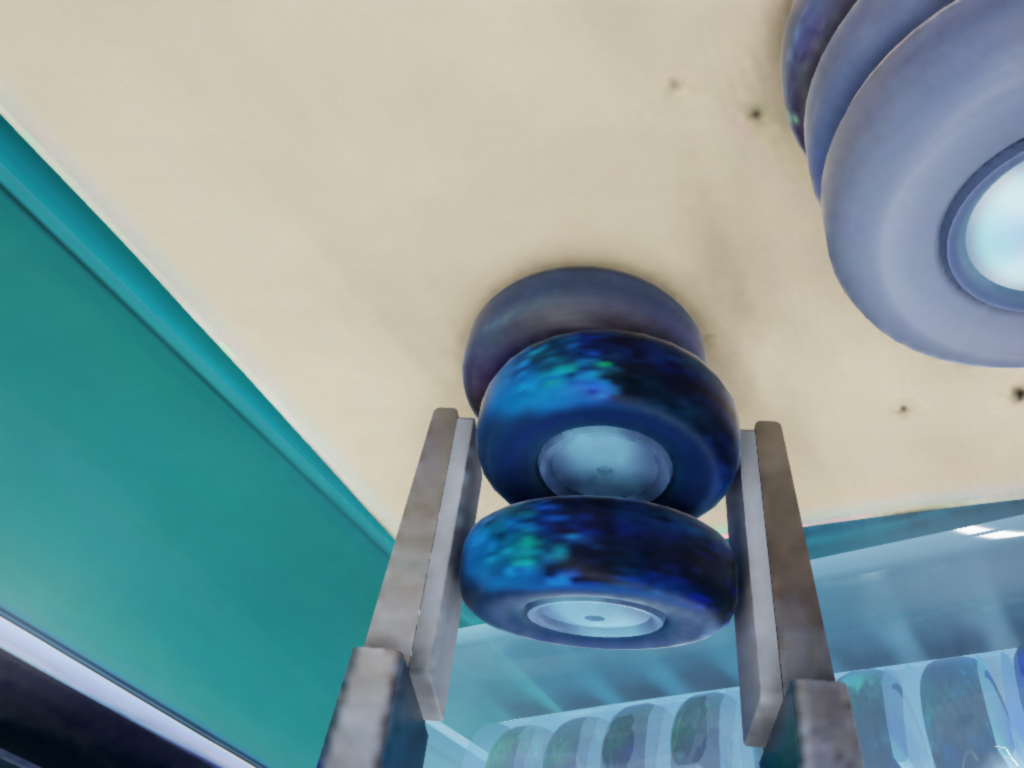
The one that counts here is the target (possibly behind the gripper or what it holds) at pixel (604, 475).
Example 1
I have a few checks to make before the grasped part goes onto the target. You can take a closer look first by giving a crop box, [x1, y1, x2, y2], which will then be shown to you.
[350, 180, 850, 680]
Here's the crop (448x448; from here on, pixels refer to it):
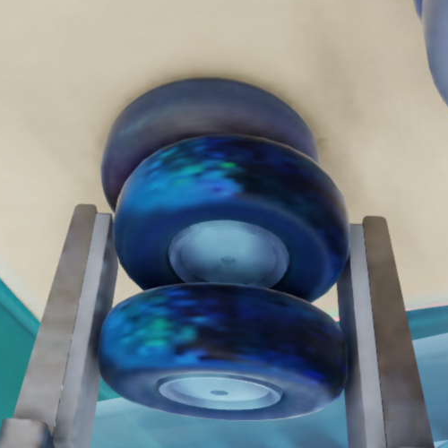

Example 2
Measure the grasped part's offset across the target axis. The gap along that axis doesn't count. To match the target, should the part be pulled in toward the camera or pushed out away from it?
Pulled in

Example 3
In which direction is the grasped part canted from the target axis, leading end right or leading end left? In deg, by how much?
1.1° left

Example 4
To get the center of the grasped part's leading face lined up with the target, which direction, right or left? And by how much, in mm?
0 mm

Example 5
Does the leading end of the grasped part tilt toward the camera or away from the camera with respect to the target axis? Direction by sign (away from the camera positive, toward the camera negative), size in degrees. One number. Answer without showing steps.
-13.6

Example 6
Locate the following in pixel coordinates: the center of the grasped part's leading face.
(222,319)

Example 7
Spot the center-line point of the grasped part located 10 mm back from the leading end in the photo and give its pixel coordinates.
(220,373)

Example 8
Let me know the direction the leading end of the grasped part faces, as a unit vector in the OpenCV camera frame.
[0.09, -0.87, 0.48]

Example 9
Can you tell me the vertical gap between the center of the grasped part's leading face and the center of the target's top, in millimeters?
7
